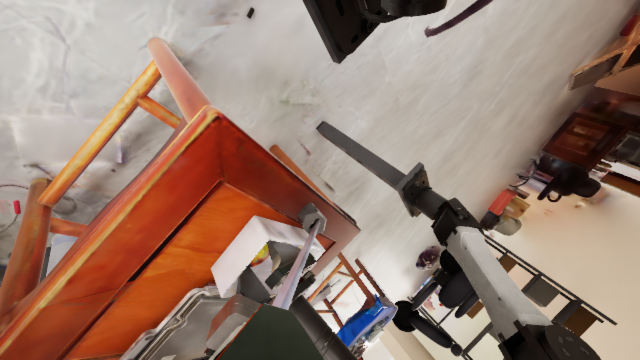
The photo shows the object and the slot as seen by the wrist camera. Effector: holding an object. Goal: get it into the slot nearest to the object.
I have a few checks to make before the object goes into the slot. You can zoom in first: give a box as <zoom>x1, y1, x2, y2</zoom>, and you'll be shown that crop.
<zoom>280, 160, 380, 260</zoom>
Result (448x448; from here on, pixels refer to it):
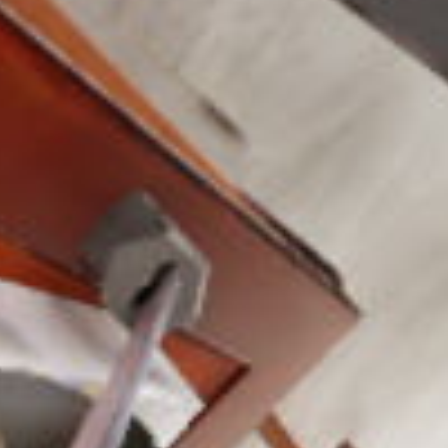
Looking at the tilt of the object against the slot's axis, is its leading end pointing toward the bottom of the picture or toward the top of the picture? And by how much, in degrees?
Up, 3.0°
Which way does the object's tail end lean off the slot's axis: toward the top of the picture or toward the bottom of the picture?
Down
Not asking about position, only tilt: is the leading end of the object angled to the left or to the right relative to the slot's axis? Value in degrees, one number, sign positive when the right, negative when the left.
-3.3
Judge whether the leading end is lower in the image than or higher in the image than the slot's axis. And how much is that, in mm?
Lower, 6 mm
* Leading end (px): (158, 305)
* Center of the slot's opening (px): (150, 286)
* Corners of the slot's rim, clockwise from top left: (168, 257), (178, 266), (132, 315), (122, 305)
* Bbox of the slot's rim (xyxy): [122, 257, 178, 315]
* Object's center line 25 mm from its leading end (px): (152, 318)
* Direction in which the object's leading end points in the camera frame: [0.05, 0.06, 1.00]
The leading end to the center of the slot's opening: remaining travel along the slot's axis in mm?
Can't tell exactly when looking along the axis: about 0 to 14 mm. A look from the side would settle it.
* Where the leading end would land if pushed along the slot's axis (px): (158, 305)
